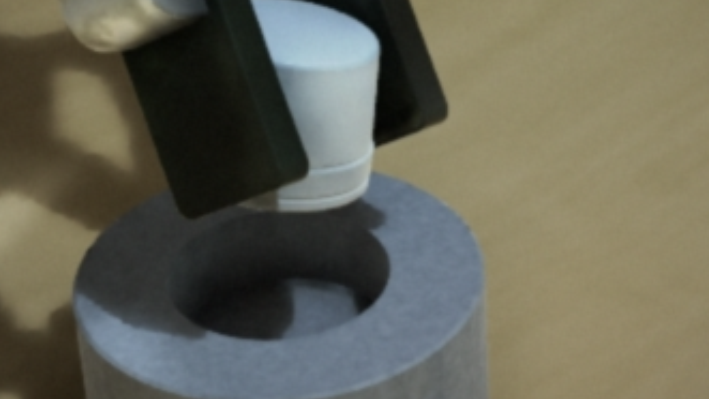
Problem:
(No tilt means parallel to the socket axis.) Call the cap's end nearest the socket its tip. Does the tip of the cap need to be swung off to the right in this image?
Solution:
Yes.
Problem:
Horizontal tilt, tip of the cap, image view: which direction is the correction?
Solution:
Right
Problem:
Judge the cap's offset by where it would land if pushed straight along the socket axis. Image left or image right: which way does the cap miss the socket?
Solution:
Image left
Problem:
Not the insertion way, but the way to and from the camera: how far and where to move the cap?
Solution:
2.2 mm farther from the camera
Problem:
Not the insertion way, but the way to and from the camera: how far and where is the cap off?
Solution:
2.2 mm too close to the camera
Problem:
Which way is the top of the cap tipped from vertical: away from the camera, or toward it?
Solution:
away
